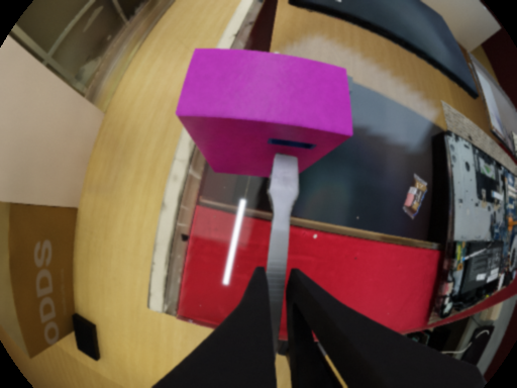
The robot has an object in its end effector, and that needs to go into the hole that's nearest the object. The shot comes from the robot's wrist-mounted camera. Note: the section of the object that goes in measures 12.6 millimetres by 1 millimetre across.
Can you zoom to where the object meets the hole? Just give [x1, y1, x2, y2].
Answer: [240, 130, 390, 280]
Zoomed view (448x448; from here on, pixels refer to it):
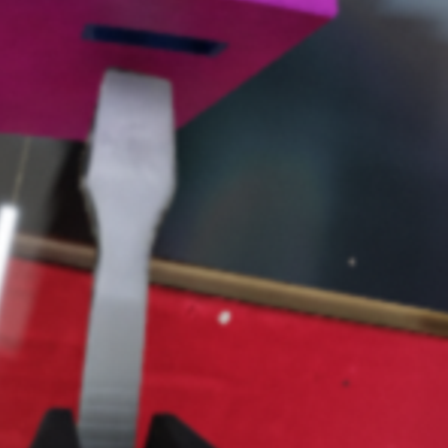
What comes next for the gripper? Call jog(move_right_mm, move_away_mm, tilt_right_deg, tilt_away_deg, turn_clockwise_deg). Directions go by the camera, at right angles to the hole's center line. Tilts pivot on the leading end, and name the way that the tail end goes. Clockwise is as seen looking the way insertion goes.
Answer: jog(2.2, -6.5, 0, 1, 2)
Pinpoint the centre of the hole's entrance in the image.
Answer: [154, 40]
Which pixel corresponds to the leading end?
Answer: [137, 69]
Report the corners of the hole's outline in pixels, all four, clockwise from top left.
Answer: [96, 25], [220, 42], [207, 55], [90, 39]
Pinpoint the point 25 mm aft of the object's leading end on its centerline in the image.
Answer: [126, 239]
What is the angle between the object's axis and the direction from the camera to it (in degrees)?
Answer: 72
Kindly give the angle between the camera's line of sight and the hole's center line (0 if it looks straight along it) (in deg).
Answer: 70
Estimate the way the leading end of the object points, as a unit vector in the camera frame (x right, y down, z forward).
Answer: [0.09, -0.99, 0.11]
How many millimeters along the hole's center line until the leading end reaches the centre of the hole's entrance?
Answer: 2.3 mm
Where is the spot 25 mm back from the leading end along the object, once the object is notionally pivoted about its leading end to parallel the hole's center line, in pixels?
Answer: [125, 239]
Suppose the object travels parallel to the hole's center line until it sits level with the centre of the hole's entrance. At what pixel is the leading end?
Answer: [138, 54]
